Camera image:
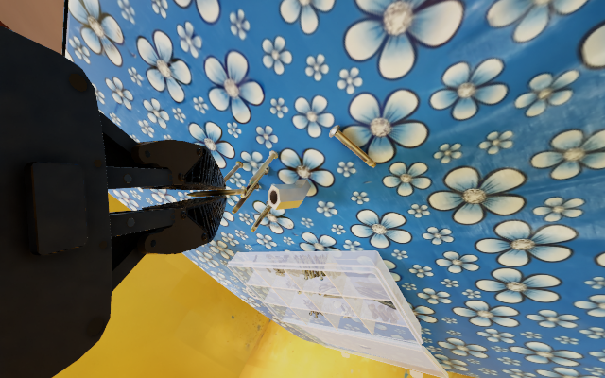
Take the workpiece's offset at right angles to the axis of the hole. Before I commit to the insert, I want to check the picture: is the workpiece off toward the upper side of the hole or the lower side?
It's off toward the upper side in the picture.
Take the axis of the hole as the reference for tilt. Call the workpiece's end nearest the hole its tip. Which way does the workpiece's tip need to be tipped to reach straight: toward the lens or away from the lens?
Away from the lens, by 4°.
